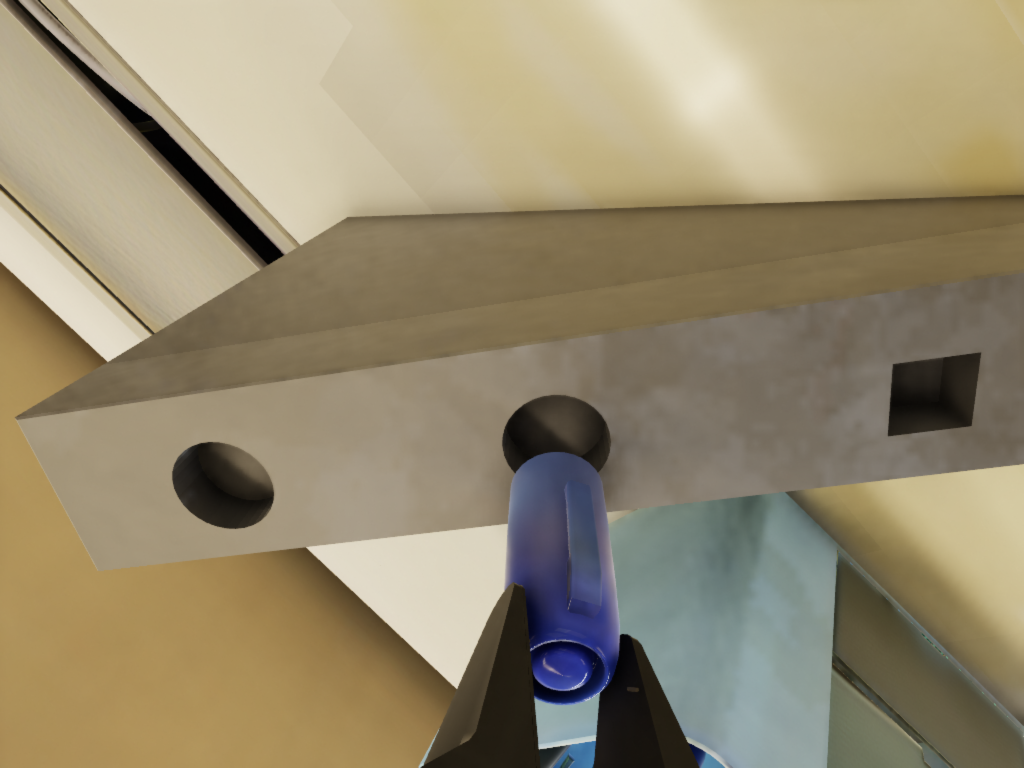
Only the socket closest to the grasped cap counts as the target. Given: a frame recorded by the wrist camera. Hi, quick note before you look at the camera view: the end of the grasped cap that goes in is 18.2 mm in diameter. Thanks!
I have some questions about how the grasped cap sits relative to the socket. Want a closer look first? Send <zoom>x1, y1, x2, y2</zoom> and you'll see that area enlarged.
<zoom>320, 308, 780, 768</zoom>
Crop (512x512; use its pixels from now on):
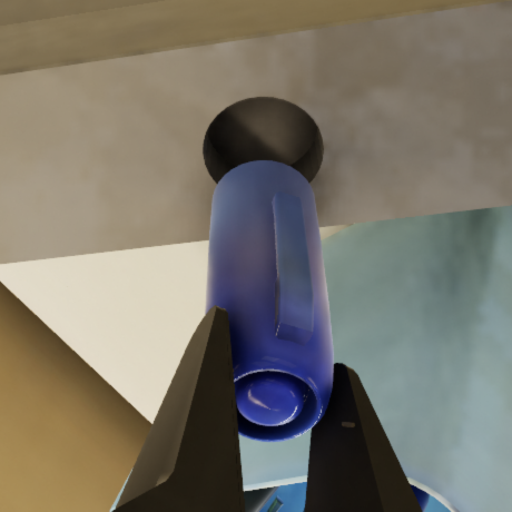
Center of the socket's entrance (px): (262, 151)
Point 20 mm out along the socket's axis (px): (265, 214)
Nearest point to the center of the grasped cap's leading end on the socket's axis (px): (263, 167)
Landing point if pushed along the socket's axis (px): (262, 185)
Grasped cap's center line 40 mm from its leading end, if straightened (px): (269, 380)
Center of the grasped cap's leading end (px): (263, 202)
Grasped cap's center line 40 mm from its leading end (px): (269, 381)
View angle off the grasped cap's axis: 34°
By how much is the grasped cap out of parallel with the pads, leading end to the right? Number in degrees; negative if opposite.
0
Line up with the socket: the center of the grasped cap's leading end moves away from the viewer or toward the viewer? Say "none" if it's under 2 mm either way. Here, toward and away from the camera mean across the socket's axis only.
Toward
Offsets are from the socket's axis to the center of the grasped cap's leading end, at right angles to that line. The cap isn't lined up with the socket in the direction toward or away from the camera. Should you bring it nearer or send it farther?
Nearer
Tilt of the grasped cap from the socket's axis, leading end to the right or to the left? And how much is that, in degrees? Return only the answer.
0°
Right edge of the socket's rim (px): (323, 149)
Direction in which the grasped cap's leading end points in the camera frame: [0.04, -0.41, 0.91]
